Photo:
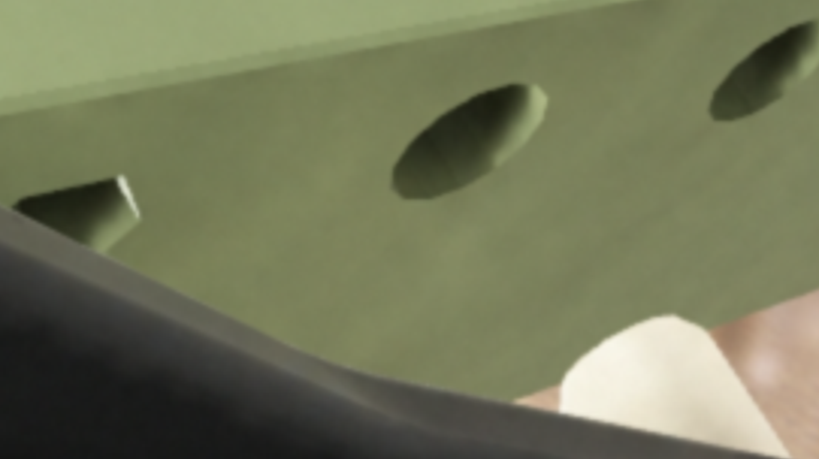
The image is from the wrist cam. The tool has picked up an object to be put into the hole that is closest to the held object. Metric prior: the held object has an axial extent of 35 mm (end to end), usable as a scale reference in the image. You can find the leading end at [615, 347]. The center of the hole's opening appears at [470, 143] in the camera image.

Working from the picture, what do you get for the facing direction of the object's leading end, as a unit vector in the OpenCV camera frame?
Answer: [-0.54, -0.81, 0.22]

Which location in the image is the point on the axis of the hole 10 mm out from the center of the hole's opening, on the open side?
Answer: [576, 302]

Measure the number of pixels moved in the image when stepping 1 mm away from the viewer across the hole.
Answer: 7.6

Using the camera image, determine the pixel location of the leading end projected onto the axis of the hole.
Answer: [614, 359]

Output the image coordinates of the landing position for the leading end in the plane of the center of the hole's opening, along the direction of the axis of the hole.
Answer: [467, 128]

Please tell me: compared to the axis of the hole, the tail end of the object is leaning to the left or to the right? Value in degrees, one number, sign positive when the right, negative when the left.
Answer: -1

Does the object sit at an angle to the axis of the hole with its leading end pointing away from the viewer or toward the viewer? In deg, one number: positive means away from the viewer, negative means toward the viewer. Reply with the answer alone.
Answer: -2

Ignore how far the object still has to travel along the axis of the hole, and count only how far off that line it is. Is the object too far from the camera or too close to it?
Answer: Too close to the camera, by 1.7 mm.

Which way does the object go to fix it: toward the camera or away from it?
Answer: Away from the camera, 1.7 mm.
